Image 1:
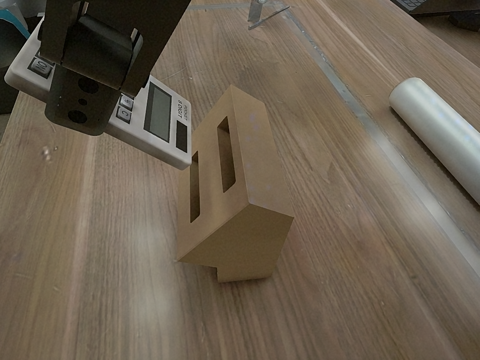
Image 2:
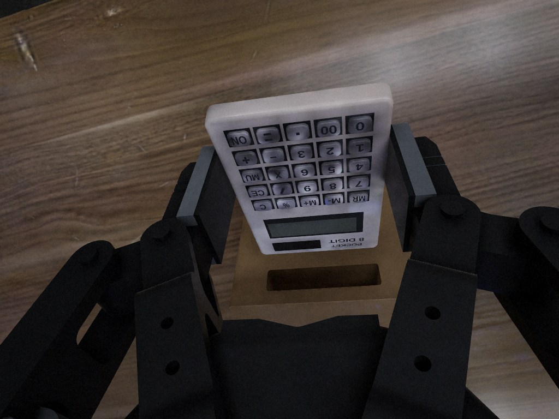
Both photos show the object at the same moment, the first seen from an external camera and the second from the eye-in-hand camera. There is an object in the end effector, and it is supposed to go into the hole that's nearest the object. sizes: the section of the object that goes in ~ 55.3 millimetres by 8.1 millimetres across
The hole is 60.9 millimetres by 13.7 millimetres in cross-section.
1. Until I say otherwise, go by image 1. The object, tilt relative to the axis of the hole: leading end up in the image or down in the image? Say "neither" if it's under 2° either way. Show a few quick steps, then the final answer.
Leading end at [188, 135]
50 mm back along its center line: [110, 86]
If it were straight, that would be at [102, 99]
The difference has a component of 14.0 px up in the image
At about 1.96 px/mm, that's 14.0 / 1.96 = 7.1 mm
Its back end leans asin(7.1 / 50) = 8° that way, so its leading end points down in the image
=> Down
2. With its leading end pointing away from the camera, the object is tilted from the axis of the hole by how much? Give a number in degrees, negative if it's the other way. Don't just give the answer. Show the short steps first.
If it were straight, the object would be seen about 71° from end-on
It's seen about 64° from end-on
Its back end leans 71 - 64 = 7° towards the camera, so its leading end points away from the camera
=> 7
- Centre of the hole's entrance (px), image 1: [225, 151]
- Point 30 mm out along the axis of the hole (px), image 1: [185, 134]
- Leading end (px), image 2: [318, 244]
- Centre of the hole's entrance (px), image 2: [322, 277]
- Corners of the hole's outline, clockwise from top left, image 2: [267, 270], [377, 263], [382, 284], [266, 291]
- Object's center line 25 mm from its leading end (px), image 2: [313, 216]
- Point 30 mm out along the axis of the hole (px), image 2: [317, 241]
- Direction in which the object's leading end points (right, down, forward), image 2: [0.17, 0.56, 0.81]
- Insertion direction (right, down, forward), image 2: [0.17, 0.70, 0.69]
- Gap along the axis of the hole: 28.1 mm
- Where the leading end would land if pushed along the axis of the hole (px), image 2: [322, 277]
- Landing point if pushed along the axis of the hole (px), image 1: [225, 150]
